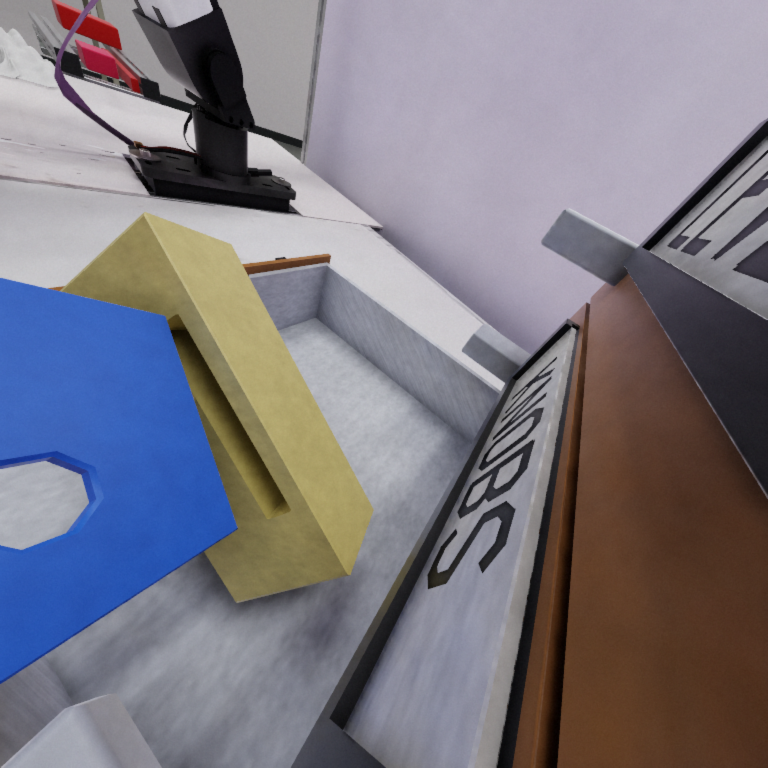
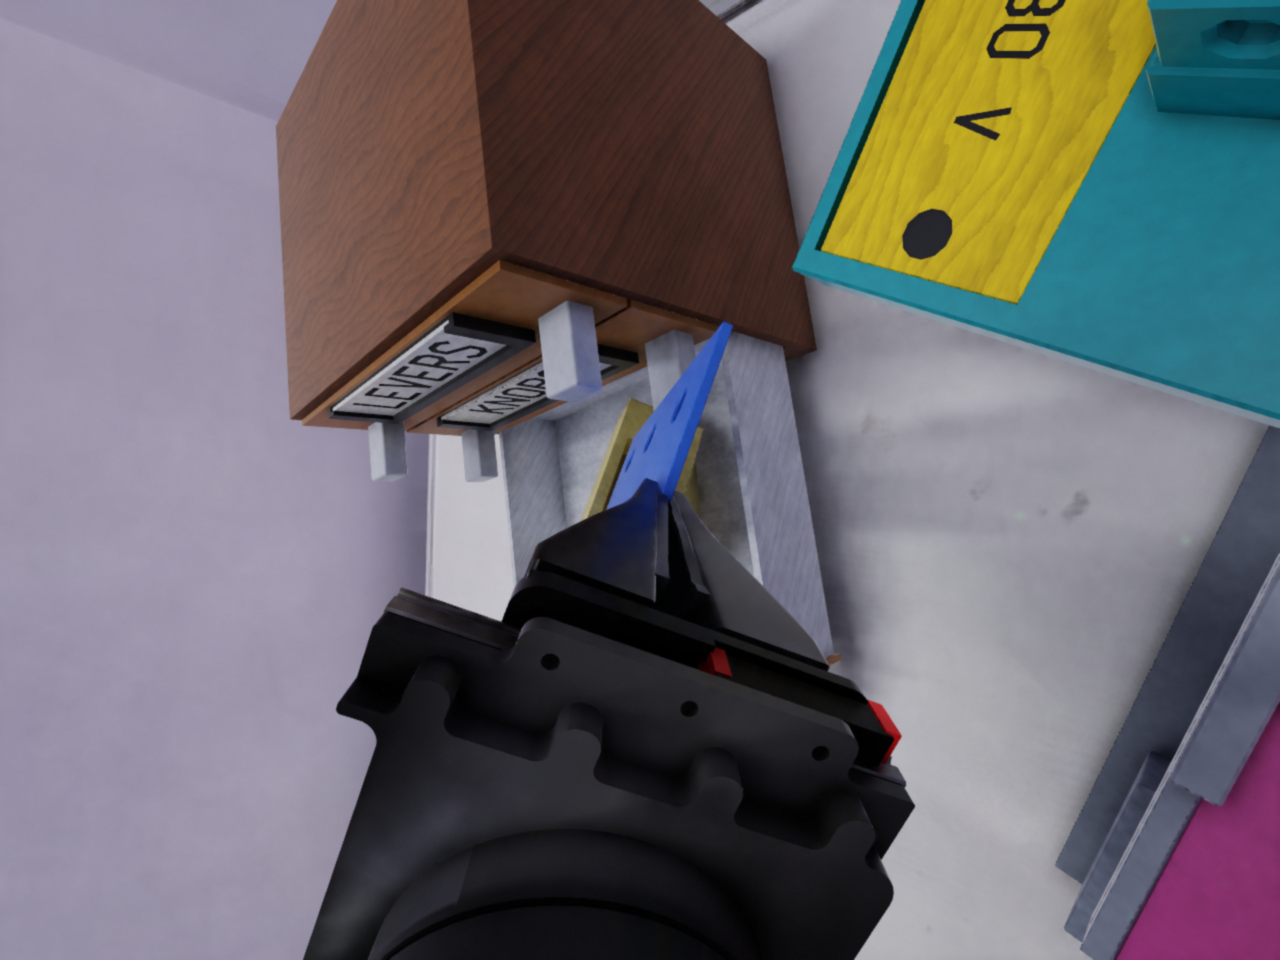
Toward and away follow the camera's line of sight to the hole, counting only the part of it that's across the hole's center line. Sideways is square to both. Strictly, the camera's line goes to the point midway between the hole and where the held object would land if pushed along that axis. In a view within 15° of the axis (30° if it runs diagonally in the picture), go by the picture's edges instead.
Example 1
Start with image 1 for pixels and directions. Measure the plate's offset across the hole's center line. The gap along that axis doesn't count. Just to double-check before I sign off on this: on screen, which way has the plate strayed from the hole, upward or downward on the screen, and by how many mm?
Upward, 4 mm
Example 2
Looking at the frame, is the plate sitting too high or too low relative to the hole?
Too high
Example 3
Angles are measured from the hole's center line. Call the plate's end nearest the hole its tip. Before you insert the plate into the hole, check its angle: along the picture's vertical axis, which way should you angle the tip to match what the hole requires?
Up
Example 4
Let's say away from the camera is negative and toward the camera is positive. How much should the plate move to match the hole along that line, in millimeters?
-2 mm
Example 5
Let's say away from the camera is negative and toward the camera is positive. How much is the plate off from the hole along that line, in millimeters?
+2 mm
